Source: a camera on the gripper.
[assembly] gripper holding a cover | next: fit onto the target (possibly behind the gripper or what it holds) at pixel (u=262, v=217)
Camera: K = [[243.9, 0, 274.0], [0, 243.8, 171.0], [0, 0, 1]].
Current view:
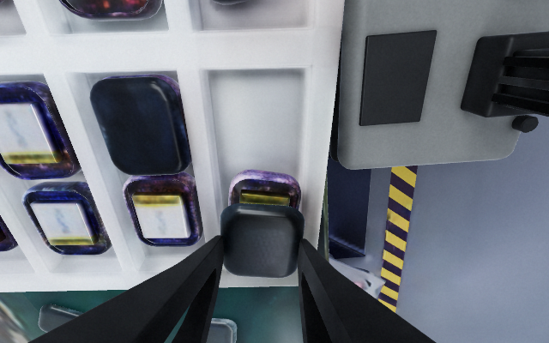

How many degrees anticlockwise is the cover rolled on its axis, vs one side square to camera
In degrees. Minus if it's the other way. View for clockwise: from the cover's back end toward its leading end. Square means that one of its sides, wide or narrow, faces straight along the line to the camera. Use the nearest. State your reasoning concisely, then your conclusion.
Across its leading end, its midline runs from (221, 240) to (301, 244)
Square to the camera, that would run from (221, 240) to (301, 245)
So it's rolled about 1° anticlockwise
Answer: 1

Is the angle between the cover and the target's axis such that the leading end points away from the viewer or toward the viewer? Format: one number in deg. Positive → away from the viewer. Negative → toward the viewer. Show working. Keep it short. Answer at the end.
Leading end at (261, 242)
10 mm back along its center line: (260, 259)
If it were straight, that would be at (260, 258)
The difference has a component of 1.0 px away from the viewer
At about 1.67 px/mm, that's 1.0 / 1.67 = 0.6 mm
Its back end leans asin(0.6 / 10) = 3° that way, so its leading end points toward the viewer
Answer: -3

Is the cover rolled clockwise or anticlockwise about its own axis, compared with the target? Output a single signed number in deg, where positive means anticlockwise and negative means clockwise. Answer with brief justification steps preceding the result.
Across its leading end, its midline runs from (221, 240) to (301, 244)
Matched to the target, that would run from (221, 239) to (301, 246)
So it's rolled about 3° anticlockwise
Answer: 3

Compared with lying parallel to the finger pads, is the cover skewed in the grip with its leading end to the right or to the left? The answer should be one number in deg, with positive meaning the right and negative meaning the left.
0

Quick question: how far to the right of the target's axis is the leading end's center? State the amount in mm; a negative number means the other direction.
0.1

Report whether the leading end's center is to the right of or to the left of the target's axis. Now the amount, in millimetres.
0.1 mm right
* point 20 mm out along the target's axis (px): (261, 243)
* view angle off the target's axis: 37°
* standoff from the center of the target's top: 19.4 mm
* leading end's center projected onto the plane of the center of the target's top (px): (263, 217)
